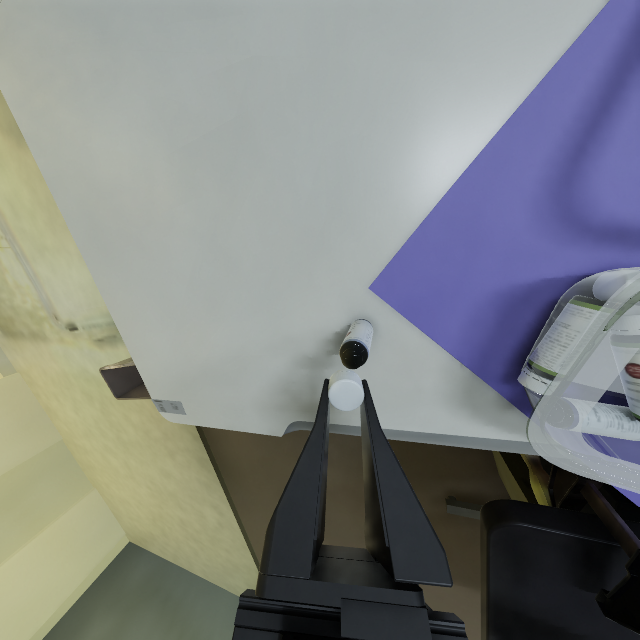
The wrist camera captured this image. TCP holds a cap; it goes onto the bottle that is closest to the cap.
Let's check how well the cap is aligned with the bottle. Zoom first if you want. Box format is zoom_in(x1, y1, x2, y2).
zoom_in(300, 330, 400, 430)
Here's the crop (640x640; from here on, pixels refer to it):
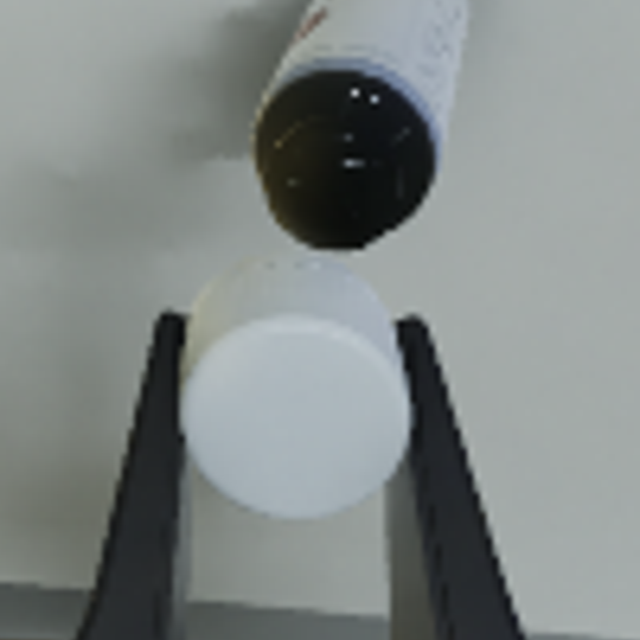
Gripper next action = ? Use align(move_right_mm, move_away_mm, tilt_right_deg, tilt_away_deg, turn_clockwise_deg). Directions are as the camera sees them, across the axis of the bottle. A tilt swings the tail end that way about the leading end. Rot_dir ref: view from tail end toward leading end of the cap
align(-0.9, -2.2, -12, 9, 0)
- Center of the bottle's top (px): x=329, y=193
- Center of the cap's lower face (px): x=288, y=344
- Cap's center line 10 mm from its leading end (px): x=293, y=401
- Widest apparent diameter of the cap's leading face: 210 px
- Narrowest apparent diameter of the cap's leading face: 186 px
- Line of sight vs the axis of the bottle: 31 degrees
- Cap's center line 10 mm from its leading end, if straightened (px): x=267, y=407
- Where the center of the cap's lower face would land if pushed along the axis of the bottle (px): x=331, y=211
